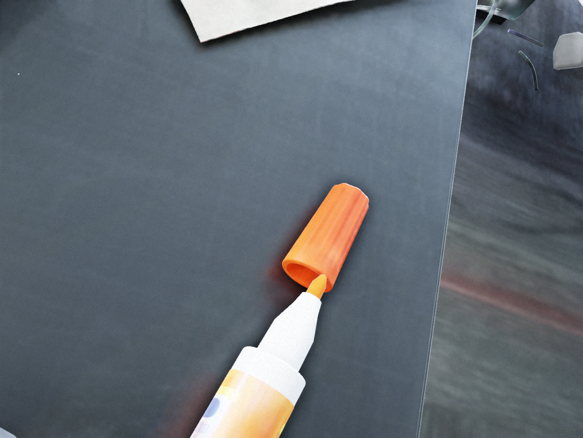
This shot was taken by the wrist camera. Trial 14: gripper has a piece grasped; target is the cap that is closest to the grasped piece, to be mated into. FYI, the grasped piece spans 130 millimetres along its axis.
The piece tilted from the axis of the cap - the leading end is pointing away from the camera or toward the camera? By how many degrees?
away, 1 deg
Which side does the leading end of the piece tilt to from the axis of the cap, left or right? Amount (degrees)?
0 deg
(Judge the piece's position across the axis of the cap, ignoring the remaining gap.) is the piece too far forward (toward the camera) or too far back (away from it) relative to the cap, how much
too far forward, 7.4 mm
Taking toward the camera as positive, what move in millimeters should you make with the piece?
-7.4 mm
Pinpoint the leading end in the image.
(324, 274)
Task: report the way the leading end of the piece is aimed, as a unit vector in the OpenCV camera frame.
[0.47, -0.76, 0.45]
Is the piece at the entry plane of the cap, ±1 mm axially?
yes
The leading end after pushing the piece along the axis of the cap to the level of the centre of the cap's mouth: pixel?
(324, 274)
